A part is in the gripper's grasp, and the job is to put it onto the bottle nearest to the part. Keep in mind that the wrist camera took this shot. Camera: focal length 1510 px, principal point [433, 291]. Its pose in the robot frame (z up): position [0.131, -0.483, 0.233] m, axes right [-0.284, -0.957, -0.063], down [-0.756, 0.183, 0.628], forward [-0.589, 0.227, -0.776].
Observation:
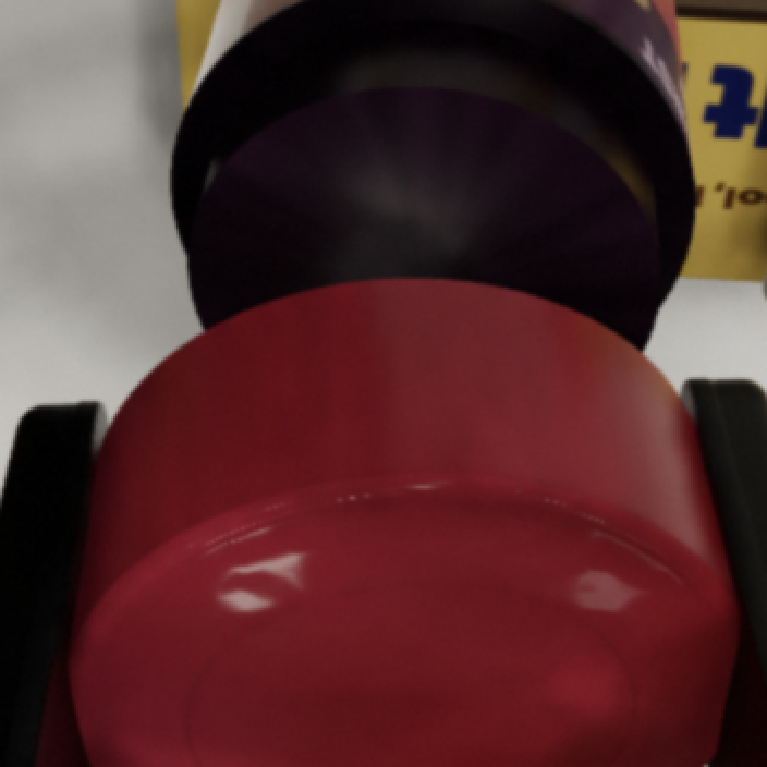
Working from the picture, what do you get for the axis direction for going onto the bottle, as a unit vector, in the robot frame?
[0.00, 0.00, -1.00]

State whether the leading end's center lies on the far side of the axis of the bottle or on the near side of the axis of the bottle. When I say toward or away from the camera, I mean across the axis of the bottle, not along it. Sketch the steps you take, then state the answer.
Leading end at [400, 506], bottle at [422, 290]
Gap along the axis ≈ 19.4 mm
Pushed straight on, it lands at [417, 351]
Its miss has a component of 61.0 px to the far side
Scale that way ≈ 8.44 px/mm
Offset = 61.0 / 8.44 = 7.2 mm
Answer: far side

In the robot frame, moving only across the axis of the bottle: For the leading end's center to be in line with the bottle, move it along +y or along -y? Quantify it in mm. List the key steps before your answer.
Move right ≈ -0.2 mm, along [-0.37, -0.93, 0.00]
Move to the far side ≈ -7.2 mm, along [-0.93, 0.37, 0.00]
y: -0.2 × -0.93 + -7.2 × 0.37 = -2.5 mm
Answer: -y, 2.5 mm

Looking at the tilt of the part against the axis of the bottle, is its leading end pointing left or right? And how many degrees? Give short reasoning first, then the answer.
Leading end at [400, 506]
20 mm back along its center line: [411, 716]
If it were straight, that would be at [378, 712]
The difference has a component of 33.7 px right
At about 13.93 px/mm, that's 33.7 / 13.93 = 2.4 mm
Its back end leans asin(2.4 / 20) = 7° that way, so its leading end points left
Answer: left, 7°

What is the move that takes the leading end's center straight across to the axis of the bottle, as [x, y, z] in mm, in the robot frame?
[6.8, -2.5, 0.0]

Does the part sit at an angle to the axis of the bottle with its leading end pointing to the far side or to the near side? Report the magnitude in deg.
near side, 1°

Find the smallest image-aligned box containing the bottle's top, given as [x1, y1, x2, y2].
[188, 86, 661, 456]

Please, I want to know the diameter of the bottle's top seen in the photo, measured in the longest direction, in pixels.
474 px

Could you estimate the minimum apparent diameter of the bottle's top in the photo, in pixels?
370 px

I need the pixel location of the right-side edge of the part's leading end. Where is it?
[696, 511]

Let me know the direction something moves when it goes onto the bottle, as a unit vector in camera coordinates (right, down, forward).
[0.06, -0.63, 0.78]
